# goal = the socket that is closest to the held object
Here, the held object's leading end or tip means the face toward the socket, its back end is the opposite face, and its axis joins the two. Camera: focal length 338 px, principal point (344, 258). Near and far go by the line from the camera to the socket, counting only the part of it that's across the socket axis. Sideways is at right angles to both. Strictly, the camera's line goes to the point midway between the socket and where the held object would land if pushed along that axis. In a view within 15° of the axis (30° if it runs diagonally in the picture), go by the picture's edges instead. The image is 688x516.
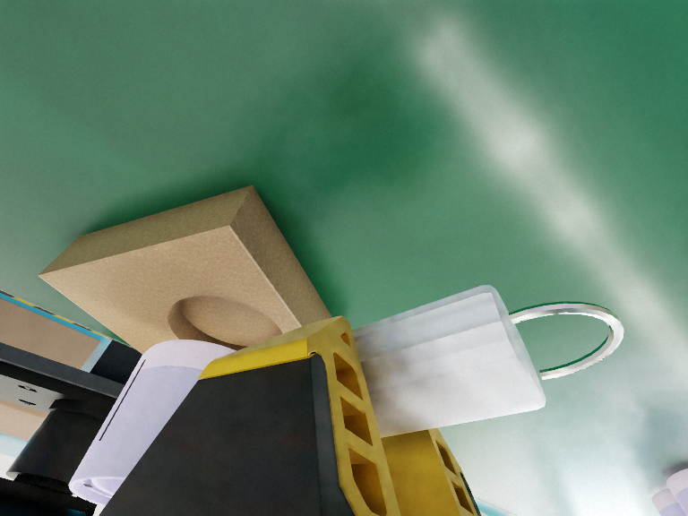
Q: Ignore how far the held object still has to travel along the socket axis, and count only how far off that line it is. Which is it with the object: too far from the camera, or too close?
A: Too close to the camera, 11.2 mm.

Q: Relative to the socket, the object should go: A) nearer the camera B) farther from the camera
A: B
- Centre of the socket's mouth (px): (227, 334)
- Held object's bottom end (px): (209, 374)
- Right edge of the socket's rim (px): (282, 352)
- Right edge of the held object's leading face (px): (268, 390)
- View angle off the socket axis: 60°
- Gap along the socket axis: 30.8 mm
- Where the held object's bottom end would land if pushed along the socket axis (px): (230, 324)
